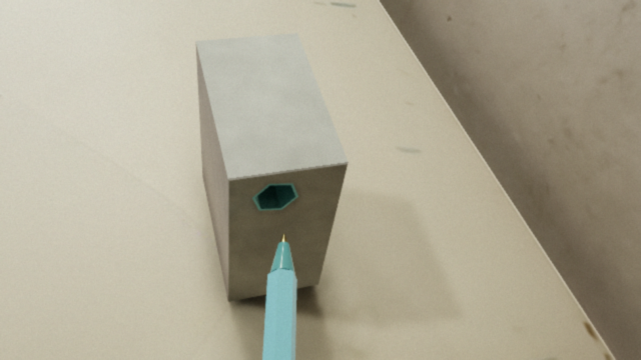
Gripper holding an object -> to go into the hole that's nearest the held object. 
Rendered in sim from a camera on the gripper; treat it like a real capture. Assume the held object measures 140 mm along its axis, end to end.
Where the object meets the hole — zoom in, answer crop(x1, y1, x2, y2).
crop(200, 140, 400, 340)
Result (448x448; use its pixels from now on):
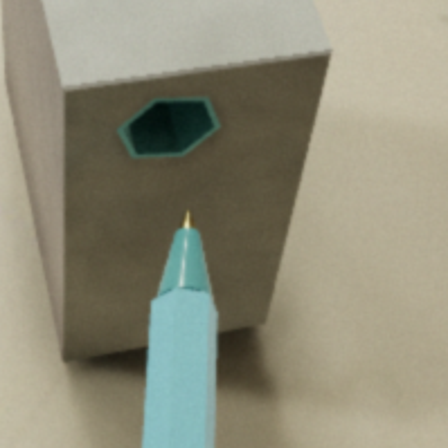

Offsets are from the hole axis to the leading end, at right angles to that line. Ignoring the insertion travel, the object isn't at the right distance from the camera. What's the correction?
Move it farther from the camera.

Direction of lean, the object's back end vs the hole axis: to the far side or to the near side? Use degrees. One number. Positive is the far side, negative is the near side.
-7

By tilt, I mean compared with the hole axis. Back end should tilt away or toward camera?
away

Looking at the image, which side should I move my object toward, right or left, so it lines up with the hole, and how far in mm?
Right, 0.6 mm

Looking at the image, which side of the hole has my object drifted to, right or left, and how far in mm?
Left, 0.6 mm

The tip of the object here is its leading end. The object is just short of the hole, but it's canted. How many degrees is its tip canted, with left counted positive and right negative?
-14°

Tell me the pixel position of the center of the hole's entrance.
(169, 128)

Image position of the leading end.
(188, 211)

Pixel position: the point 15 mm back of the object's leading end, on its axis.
(184, 314)

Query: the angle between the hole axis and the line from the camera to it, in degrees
55 degrees

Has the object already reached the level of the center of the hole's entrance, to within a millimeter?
No

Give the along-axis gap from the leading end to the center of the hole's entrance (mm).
16.5 mm

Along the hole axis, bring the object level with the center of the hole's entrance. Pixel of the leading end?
(158, 108)

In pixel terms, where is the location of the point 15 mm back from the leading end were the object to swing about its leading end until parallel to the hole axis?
(218, 316)

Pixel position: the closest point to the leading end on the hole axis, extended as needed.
(198, 230)
